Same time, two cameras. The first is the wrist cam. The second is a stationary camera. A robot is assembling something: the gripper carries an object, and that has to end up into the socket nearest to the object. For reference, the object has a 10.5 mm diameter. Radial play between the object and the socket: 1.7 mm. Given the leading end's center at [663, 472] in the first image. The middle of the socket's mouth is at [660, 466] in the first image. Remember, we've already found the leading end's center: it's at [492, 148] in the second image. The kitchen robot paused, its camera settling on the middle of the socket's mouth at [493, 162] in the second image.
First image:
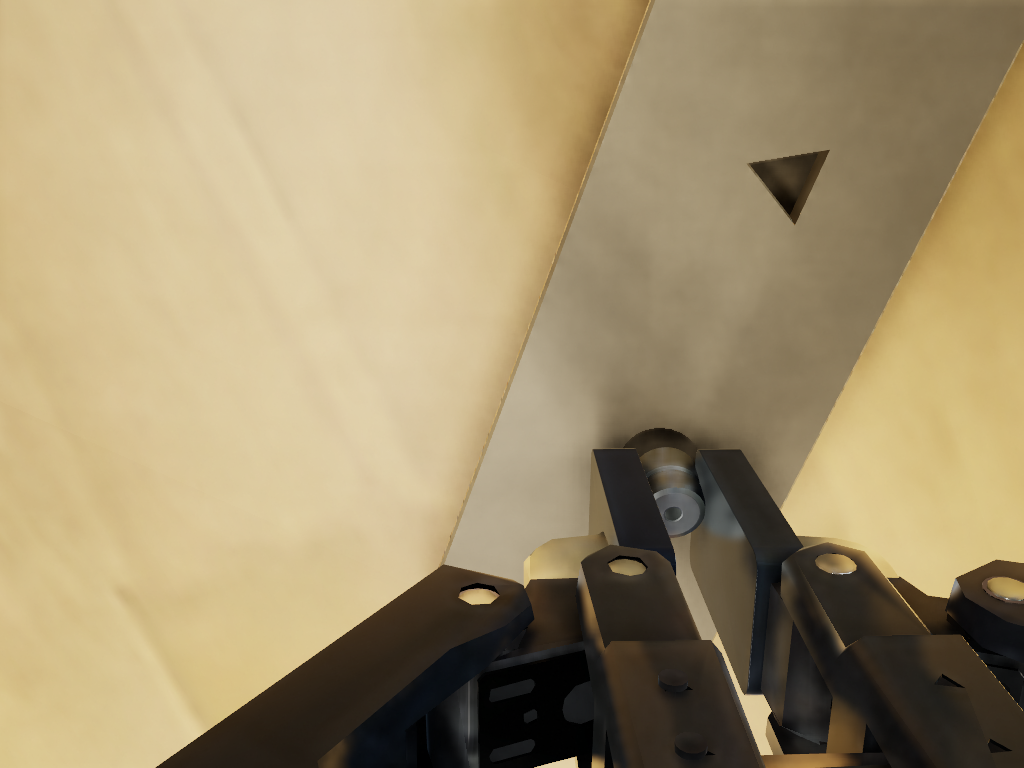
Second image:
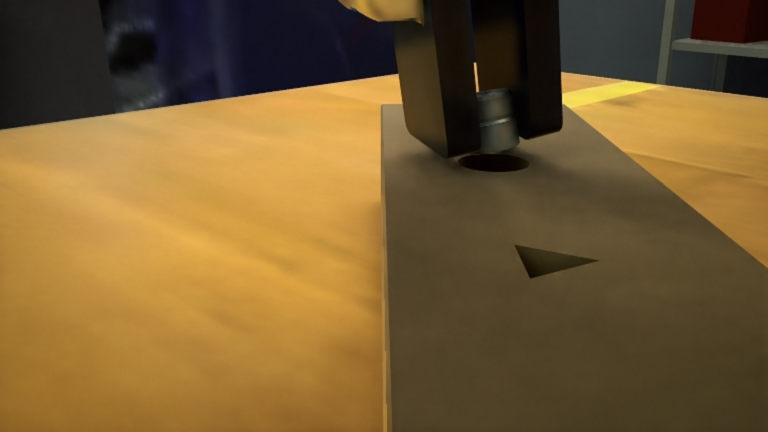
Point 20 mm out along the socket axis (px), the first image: [660, 525]
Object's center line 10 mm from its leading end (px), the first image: [672, 510]
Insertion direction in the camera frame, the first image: [0.13, -0.37, 0.92]
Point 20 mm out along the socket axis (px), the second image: [498, 58]
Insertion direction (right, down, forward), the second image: [0.00, 0.95, 0.32]
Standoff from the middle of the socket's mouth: 2.8 mm
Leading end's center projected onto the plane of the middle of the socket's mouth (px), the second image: [491, 163]
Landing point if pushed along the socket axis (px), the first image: [663, 464]

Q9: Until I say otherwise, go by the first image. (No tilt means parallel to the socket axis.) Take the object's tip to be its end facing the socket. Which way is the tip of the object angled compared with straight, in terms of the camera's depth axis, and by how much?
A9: Toward the camera, 10°

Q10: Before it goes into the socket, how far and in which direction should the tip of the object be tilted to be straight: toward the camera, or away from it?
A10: 10° away from the camera

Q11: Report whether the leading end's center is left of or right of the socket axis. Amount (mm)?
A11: Right, 0.5 mm

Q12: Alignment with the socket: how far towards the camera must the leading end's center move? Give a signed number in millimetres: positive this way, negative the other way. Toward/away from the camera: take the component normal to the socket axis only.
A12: -0.3

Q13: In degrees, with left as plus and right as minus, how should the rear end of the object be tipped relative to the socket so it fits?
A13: +8°

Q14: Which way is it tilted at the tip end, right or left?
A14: left

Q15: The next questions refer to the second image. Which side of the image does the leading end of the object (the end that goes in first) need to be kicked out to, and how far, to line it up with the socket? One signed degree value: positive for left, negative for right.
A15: 12°

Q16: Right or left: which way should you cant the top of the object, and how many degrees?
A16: Right, 12 degrees
